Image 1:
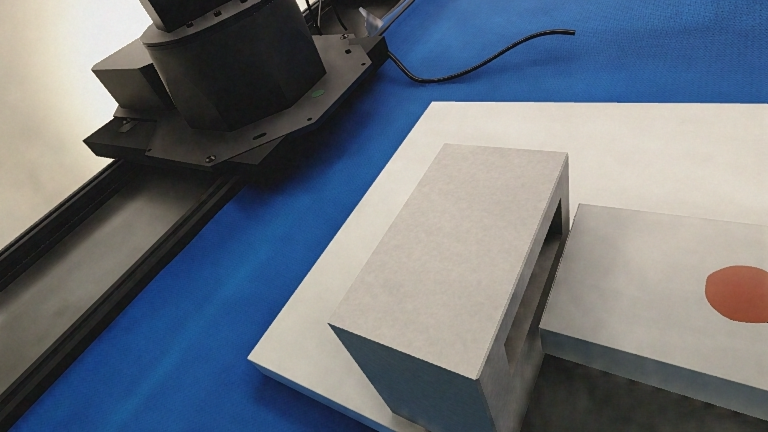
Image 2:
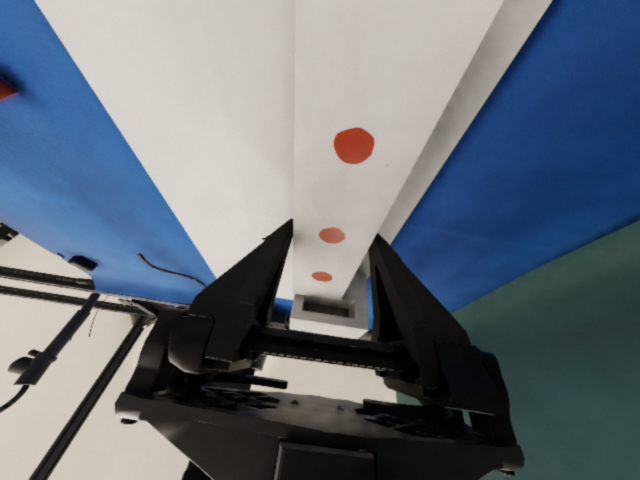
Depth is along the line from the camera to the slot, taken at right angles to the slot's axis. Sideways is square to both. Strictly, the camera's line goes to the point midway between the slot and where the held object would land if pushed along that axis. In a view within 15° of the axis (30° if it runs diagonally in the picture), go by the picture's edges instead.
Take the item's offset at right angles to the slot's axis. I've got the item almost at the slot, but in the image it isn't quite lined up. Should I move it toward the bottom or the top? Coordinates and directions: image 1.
bottom
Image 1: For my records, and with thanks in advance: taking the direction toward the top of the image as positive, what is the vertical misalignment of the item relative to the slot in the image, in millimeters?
+4 mm
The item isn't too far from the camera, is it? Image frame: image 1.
Yes, it is.
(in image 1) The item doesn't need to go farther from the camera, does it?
No, it doesn't.
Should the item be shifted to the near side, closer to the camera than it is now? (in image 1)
Yes
